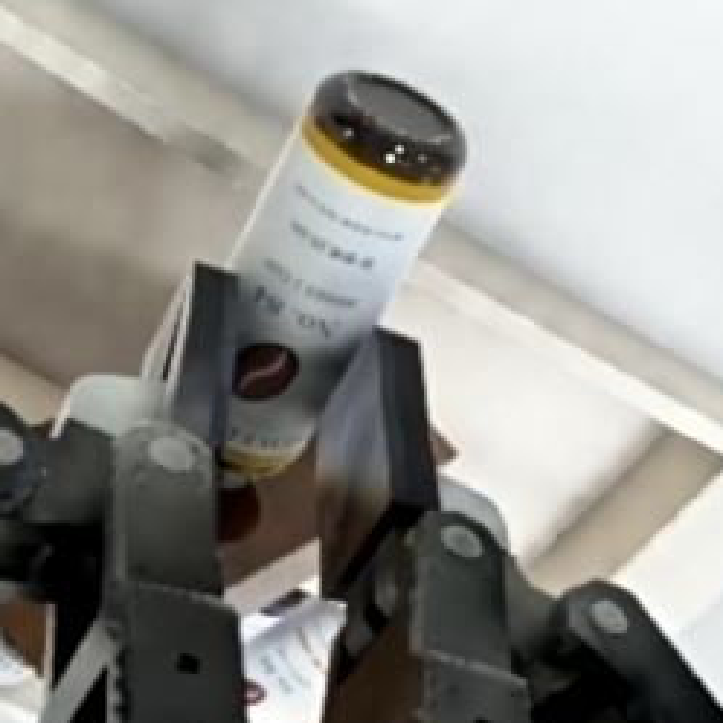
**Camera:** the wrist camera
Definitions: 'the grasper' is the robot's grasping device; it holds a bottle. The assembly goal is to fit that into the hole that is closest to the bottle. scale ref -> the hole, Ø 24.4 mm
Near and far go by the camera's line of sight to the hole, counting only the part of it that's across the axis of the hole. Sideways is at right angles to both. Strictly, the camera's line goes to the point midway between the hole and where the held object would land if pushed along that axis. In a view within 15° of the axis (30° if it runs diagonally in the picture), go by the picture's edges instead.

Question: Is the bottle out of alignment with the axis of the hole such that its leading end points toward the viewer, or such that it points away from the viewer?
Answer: Away
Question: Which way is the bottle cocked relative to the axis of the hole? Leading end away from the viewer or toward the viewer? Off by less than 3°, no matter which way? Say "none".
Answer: Away
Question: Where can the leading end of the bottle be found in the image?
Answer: x=214, y=451
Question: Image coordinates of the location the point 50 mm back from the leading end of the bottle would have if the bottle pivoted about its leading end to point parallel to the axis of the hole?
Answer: x=403, y=240
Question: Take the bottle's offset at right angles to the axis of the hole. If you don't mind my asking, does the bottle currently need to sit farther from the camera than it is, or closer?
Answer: farther
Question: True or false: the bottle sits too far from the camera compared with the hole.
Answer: False
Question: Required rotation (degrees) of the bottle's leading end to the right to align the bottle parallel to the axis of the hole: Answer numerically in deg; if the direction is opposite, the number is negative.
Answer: -10
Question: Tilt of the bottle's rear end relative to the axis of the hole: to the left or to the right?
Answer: Left
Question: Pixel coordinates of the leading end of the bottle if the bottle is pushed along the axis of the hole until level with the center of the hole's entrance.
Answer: x=186, y=481
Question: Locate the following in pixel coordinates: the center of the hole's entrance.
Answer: x=200, y=483
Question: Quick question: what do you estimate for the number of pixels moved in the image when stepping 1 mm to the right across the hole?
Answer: 5.9
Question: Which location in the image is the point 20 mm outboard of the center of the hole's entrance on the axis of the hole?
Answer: x=268, y=410
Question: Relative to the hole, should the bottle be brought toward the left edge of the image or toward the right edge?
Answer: It should be brought toward the right edge.
